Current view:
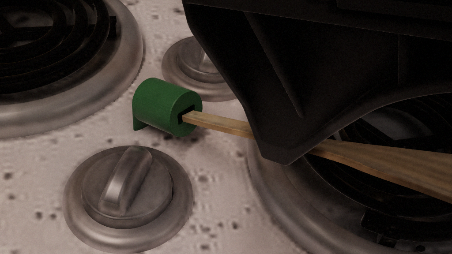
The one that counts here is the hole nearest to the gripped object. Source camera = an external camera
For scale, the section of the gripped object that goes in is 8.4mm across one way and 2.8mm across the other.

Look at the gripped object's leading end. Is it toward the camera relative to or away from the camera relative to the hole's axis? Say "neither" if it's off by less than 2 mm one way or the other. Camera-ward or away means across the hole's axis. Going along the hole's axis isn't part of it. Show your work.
Leading end at [188, 115], hole at [186, 114]
Gap along the axis ≈ 1.4 mm
Pushed straight in, it lands at [186, 114]
Its miss has a component of 0.4 px toward the camera
Scale that way ≈ 1.4 px/mm
Offset = 0.4 / 1.4 = 0.3 mm
Final answer: neither

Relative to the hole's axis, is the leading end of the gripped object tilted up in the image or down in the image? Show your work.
Leading end at [188, 115]
50 mm back along its center line: [280, 137]
If it were straight, that would be at [282, 152]
The difference has a component of 13.2 px up in the image
At about 2.6 px/mm, that's 13.2 / 2.6 = 5.1 mm
Its tail end leans asin(5.1 / 50) = 6° that way, so its leading end points down in the image
Final answer: down

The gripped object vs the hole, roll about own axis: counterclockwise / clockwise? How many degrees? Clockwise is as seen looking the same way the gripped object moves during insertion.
clockwise, 6°

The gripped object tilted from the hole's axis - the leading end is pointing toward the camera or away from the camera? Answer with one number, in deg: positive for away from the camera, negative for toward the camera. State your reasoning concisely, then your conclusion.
If it were straight, the gripped object would be seen about 52° from end-on
It's seen about 46° from end-on
Its tail end leans 52 - 46 = 6° toward the camera, so its leading end points away from the camera
Final answer: 6

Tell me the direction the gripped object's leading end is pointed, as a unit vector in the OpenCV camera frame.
[-0.75, -0.18, 0.64]

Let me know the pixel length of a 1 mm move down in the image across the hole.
2.2

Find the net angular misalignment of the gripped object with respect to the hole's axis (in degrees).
8°
